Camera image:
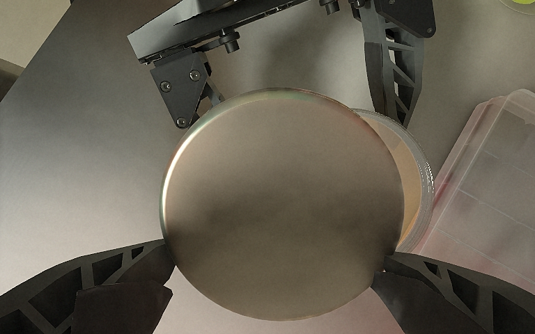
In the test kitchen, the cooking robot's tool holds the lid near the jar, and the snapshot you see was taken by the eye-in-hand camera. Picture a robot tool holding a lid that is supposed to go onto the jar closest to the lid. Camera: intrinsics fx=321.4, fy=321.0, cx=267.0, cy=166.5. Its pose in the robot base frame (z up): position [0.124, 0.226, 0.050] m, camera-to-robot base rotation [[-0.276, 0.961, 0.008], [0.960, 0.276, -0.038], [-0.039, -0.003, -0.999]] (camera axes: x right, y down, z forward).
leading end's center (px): [279, 207]
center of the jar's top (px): [348, 192]
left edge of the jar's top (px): [262, 192]
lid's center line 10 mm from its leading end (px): [280, 218]
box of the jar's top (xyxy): [263, 107, 436, 278]
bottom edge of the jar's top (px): [348, 279]
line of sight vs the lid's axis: 21°
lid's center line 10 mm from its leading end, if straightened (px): [279, 210]
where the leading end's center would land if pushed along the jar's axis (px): [279, 197]
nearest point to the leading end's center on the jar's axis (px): [372, 201]
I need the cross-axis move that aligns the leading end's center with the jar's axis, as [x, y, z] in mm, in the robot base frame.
[-11.1, 30.7, 0.0]
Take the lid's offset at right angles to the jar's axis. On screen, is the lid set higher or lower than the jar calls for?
lower
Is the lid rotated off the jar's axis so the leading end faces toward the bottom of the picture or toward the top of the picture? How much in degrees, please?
14° up
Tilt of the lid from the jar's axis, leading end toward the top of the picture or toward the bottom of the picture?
up
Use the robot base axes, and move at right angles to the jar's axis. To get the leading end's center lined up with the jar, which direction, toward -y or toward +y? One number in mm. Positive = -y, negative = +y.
-30.7
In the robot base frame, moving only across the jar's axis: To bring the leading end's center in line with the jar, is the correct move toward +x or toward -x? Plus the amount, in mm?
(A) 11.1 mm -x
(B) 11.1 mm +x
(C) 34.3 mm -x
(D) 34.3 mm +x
A
